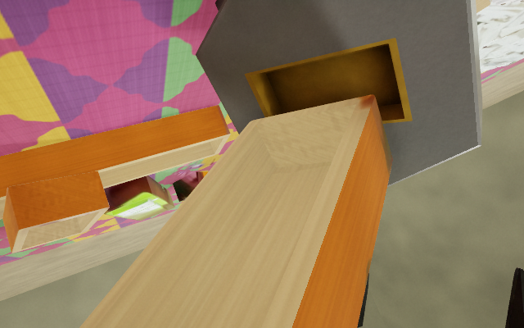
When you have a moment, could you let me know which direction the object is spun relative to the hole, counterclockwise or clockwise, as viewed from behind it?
Counterclockwise
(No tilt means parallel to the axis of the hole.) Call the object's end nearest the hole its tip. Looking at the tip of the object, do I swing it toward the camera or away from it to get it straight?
Toward
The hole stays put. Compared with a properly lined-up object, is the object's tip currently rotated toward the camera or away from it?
The tip is rotated 5° away from the camera.
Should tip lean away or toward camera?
toward
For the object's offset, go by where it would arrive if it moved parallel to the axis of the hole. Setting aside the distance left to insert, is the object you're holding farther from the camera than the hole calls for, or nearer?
Farther
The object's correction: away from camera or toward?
Toward the camera.
